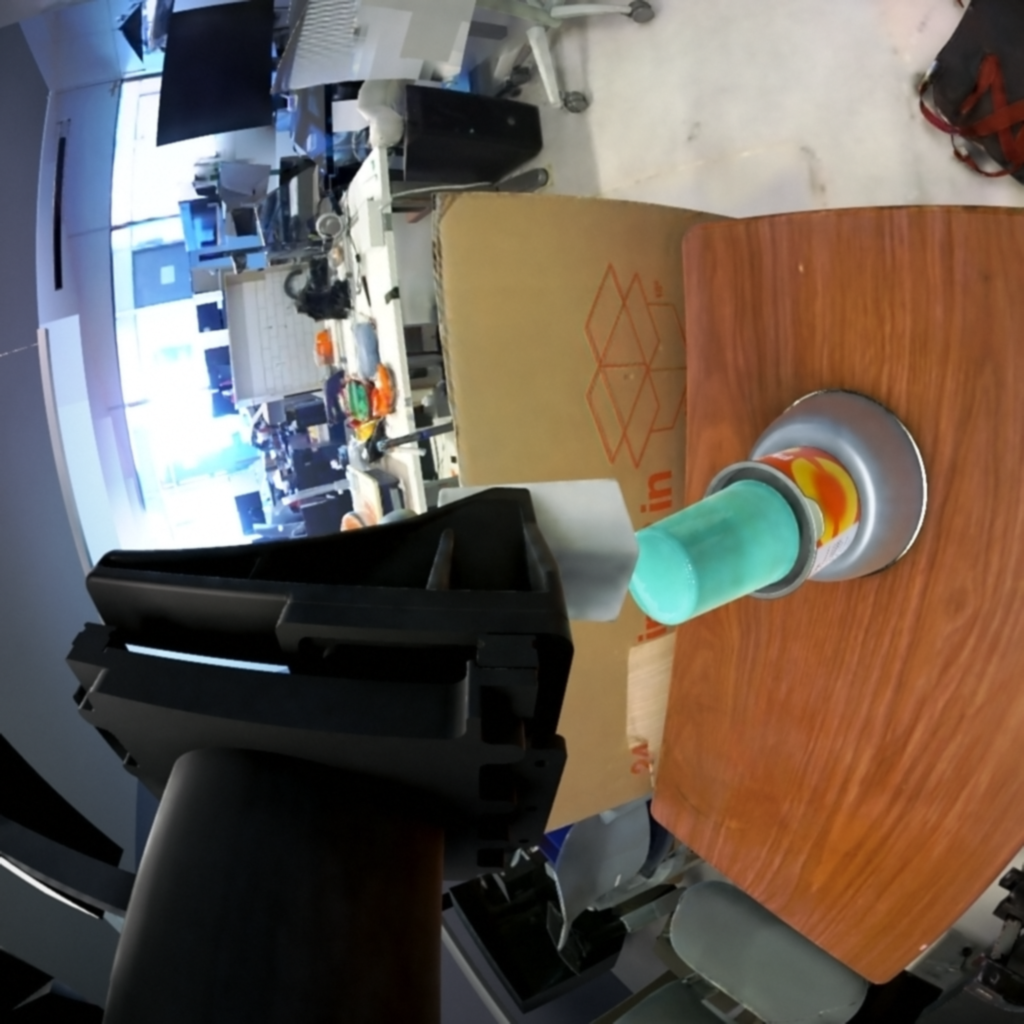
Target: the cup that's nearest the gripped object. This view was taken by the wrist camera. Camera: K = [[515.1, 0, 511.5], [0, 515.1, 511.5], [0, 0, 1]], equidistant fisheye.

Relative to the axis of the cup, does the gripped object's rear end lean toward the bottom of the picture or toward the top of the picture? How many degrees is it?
up, 20°
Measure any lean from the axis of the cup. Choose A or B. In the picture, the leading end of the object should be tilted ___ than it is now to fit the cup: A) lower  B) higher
B
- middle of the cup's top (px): (656, 578)
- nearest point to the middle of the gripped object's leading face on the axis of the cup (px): (614, 596)
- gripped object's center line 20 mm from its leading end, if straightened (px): (569, 567)
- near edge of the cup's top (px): (690, 565)
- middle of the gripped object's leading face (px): (617, 550)
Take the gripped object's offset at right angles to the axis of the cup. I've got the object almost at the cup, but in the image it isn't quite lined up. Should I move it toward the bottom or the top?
bottom
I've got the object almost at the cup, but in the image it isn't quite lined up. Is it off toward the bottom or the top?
top
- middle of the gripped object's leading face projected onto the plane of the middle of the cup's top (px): (661, 534)
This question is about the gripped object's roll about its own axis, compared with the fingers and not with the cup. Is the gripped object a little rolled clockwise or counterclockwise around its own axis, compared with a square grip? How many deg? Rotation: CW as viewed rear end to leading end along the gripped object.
clockwise, 9°
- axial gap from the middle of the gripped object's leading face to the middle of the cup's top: 2.2 cm
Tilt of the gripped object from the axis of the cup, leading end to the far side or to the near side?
near side
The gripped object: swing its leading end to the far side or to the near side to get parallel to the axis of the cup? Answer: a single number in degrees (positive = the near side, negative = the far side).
-20
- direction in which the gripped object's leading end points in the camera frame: [1.00, 0.01, 0.08]
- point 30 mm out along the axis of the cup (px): (595, 604)
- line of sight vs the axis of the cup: 49°
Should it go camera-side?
No.
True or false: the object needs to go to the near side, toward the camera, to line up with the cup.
False
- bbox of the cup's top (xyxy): [622, 528, 694, 625]
